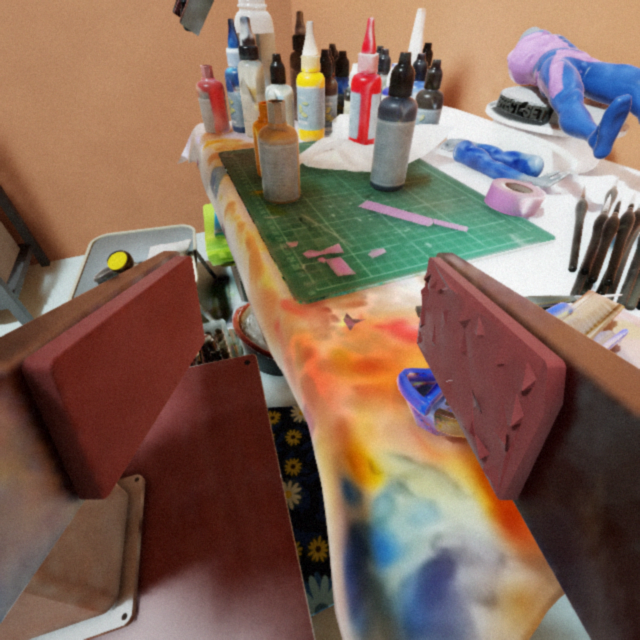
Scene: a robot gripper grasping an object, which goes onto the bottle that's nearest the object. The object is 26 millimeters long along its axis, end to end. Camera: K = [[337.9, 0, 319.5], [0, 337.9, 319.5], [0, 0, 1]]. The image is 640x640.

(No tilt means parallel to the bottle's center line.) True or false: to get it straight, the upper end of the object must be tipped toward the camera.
False

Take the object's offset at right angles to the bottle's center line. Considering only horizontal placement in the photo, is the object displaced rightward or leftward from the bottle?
It's displaced leftward.

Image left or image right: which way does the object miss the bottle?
Image left

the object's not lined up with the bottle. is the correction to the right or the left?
to the right
